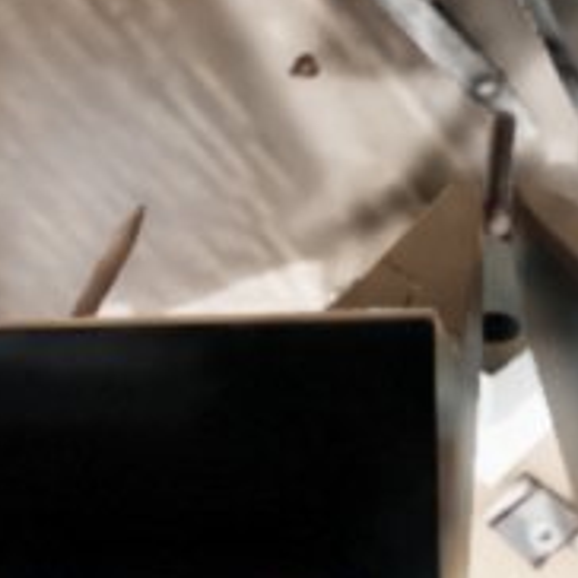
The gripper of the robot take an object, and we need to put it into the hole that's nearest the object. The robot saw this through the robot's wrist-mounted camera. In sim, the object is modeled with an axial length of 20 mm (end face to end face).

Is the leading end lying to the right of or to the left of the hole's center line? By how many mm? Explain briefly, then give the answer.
Leading end at (491,224), hole at (493,327)
Gap along the axis ≈ 19.6 mm
Pushed straight in, it lands at (491,333)
Its miss has a component of 1.8 px to the left
Scale that way ≈ 6.03 px/mm
Offset = 1.8 / 6.03 = 0.3 mm
Answer: 0.3 mm left
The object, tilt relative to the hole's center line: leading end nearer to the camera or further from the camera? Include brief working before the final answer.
If it were straight, the object would be seen about 64° from end-on
It's seen about 50° from end-on
Its rear end leans 64 - 50 = 14° nearer to the camera, so its leading end points further from the camera
Answer: Further
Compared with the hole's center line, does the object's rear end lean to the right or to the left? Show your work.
Leading end at (491,224)
20 mm back along its center line: (503,116)
If it were straight, that would be at (492,102)
The difference has a component of 10.6 px to the right
At about 6.87 px/mm, that's 10.6 / 6.87 = 1.5 mm
Its rear end leans asin(1.5 / 20) = 4° that way, so its leading end points to the left
Answer: Right
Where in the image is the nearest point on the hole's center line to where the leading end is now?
(493,220)
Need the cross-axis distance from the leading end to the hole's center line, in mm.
1.8
